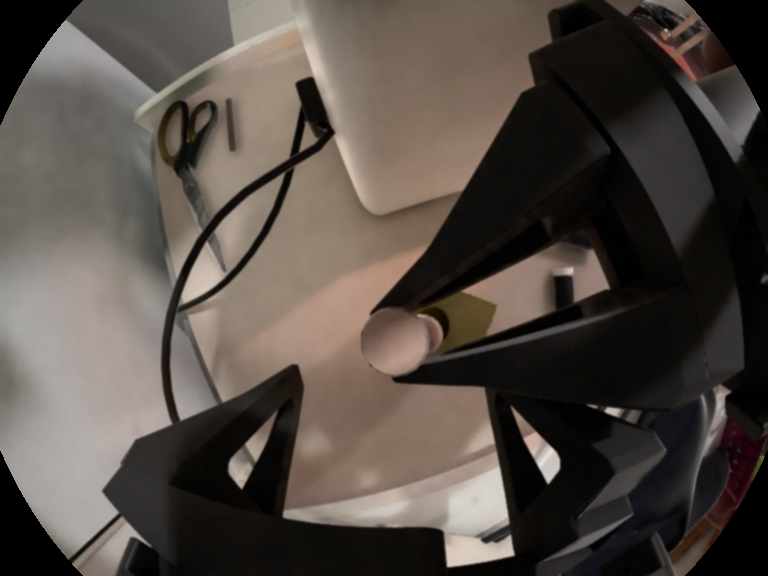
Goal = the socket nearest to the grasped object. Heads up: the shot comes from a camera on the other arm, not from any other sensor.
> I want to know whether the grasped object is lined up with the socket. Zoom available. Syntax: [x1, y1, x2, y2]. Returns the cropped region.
[340, 260, 460, 380]
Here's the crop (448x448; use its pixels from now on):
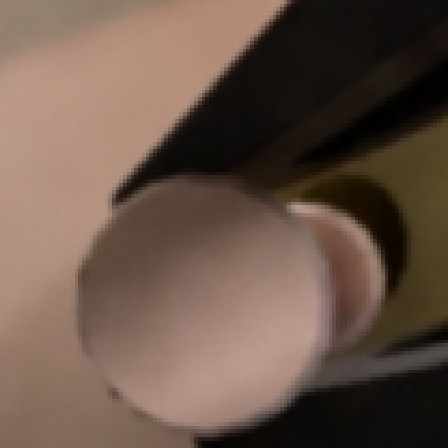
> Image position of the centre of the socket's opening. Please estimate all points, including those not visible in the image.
(327, 245)
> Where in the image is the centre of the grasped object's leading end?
(306, 282)
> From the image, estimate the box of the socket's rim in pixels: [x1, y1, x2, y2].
[248, 165, 407, 325]
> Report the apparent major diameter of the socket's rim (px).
162 px
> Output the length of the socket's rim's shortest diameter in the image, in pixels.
158 px
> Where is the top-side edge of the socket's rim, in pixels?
(326, 164)
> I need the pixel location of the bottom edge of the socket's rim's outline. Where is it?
(327, 326)
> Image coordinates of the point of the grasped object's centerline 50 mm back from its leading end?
(206, 304)
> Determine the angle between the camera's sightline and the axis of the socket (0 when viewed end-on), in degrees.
6.7°
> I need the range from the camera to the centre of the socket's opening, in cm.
13.7 cm
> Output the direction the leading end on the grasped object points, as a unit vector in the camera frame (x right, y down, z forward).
[0.27, 0.13, 0.95]
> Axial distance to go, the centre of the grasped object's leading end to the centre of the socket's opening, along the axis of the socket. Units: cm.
Unclear when looking along the axis: about 0.4 to 1.9 cm. A look from the side would help.
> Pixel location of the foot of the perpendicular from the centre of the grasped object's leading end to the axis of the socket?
(316, 246)
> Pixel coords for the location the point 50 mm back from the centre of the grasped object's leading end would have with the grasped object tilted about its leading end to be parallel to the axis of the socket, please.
(209, 314)
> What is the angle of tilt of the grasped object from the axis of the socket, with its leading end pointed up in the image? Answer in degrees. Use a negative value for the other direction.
-0.8
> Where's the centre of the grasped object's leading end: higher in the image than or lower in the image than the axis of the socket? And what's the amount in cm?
lower, 0.4 cm
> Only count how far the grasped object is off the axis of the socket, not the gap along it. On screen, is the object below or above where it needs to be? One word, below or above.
below
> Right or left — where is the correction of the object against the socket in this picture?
Right
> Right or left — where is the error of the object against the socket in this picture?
Left
